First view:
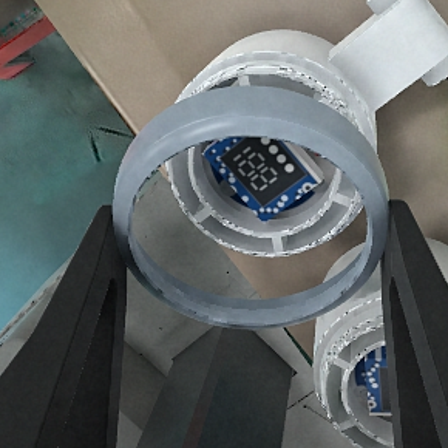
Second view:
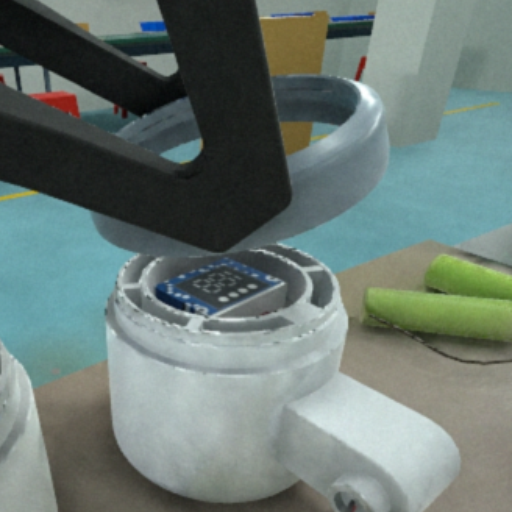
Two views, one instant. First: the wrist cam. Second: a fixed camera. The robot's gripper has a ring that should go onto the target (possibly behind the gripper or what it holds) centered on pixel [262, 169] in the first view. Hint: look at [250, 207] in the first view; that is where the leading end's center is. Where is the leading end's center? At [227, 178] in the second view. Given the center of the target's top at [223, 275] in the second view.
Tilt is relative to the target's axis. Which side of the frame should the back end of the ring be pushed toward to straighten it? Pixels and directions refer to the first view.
Left
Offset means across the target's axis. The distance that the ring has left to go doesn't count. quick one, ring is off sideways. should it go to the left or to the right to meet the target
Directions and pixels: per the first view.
to the left
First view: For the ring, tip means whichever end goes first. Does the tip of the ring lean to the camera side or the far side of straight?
It leans to the camera side, by 10°.
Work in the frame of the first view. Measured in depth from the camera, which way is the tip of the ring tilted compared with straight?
Toward the camera
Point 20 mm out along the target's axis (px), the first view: [250, 199]
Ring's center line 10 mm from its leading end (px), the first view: [249, 235]
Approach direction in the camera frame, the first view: [0.18, -0.35, 0.92]
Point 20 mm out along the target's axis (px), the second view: [229, 192]
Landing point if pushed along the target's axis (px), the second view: [220, 276]
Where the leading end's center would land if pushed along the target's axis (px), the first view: [264, 171]
